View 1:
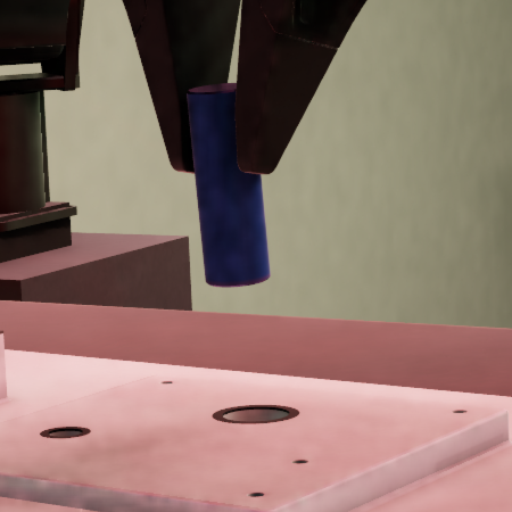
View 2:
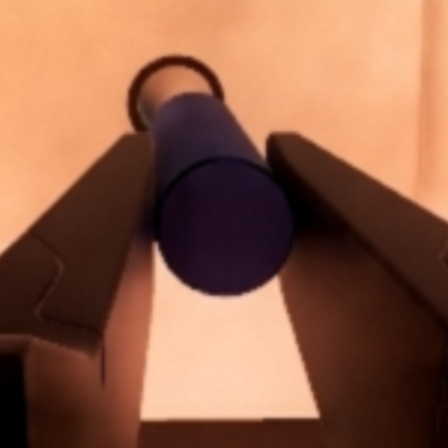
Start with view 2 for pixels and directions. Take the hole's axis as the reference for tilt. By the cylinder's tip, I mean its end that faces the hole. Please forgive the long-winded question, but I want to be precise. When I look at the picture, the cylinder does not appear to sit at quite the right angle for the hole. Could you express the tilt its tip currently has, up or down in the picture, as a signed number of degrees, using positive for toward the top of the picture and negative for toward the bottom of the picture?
-4°
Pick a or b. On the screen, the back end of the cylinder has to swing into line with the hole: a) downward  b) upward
a
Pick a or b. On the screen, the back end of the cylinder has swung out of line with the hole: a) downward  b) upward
b
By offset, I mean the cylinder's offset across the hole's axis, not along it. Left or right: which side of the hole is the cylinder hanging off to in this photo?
right
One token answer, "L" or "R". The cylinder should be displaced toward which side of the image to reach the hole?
L
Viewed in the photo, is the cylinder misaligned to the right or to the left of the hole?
Right
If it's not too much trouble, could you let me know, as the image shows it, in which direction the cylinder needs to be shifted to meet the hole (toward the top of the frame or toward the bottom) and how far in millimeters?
Toward the bottom of the frame, 2.7 mm
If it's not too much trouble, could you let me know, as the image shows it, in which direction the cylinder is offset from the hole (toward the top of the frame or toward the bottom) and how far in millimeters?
Toward the top of the frame, 2.7 mm
